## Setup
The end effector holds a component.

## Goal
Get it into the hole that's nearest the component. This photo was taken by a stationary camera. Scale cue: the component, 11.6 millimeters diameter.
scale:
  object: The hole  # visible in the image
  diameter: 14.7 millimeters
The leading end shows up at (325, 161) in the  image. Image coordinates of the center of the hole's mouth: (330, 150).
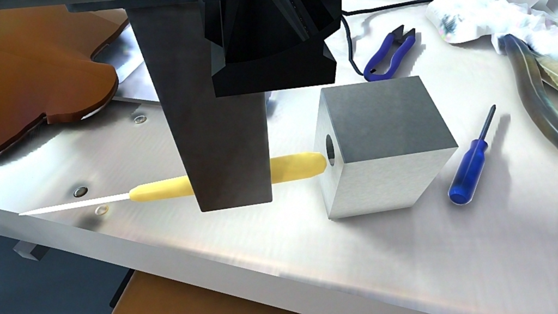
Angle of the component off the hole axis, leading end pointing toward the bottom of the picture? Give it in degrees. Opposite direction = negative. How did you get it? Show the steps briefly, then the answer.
Leading end at (325, 161)
50 mm back along its center line: (211, 181)
If it were straight, that would be at (210, 178)
The difference has a component of 3.2 px toward the bottom of the picture
At about 2.34 px/mm, that's 3.2 / 2.34 = 1.4 mm
Its tail end leans asin(1.4 / 50) = 2° that way, so its leading end points toward the top of the picture
So: -2

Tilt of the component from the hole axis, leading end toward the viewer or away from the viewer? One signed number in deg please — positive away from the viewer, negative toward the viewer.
-1

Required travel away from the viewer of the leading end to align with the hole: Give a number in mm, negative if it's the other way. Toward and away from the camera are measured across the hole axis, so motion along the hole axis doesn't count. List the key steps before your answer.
Leading end at (325, 161), hole at (330, 150)
Gap along the axis ≈ 3.2 mm
Pushed straight in, it lands at (332, 160)
Its miss has a component of 1.2 px toward the viewer
Scale that way ≈ 0.52 px/mm
Offset = 1.2 / 0.52 = 2.3 mm
So: 2.3

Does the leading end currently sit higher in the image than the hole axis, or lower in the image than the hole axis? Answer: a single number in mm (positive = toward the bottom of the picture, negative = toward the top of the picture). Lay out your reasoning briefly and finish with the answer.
Leading end at (325, 161), hole at (330, 150)
Gap along the axis ≈ 3.2 mm
Pushed straight in, it lands at (332, 160)
Its miss has a component of 10.8 px toward the bottom of the picture
Scale that way ≈ 2.27 px/mm
Offset = 10.8 / 2.27 = 4.8 mm
So: 4.8

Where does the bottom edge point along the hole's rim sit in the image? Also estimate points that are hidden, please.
(332, 166)

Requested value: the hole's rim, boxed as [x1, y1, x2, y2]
[325, 134, 334, 166]

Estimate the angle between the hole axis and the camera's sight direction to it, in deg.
77 degrees

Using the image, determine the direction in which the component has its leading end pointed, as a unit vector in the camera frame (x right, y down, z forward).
[0.98, -0.17, 0.06]

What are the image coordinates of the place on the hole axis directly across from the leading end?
(323, 151)

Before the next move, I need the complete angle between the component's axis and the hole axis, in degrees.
2 degrees
